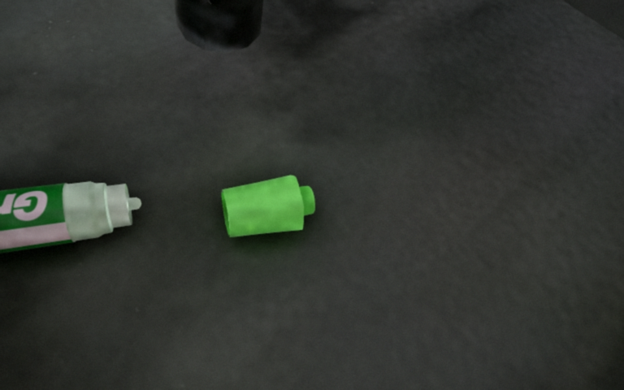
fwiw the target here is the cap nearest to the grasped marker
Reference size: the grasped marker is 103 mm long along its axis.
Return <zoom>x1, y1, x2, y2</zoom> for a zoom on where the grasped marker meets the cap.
<zoom>0, 10, 380, 390</zoom>
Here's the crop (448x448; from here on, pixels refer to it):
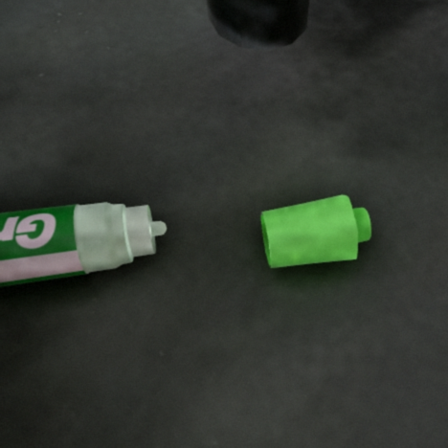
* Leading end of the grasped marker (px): (166, 227)
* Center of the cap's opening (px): (265, 240)
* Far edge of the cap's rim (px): (263, 239)
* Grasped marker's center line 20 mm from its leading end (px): (82, 238)
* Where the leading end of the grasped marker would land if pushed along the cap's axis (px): (260, 213)
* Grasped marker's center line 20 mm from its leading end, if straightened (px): (83, 239)

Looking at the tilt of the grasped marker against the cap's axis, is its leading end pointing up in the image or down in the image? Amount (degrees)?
1.0 degrees down

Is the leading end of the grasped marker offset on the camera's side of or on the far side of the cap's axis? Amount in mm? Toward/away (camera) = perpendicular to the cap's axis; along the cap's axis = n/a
Hard to tell from this view: somewhere between 3.0 mm to the far side and 16.0 mm to the far side. A closer look or another angle would help.

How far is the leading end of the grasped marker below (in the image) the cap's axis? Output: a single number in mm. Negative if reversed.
-7.3

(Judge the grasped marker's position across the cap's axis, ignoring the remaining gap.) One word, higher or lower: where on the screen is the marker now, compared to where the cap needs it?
higher
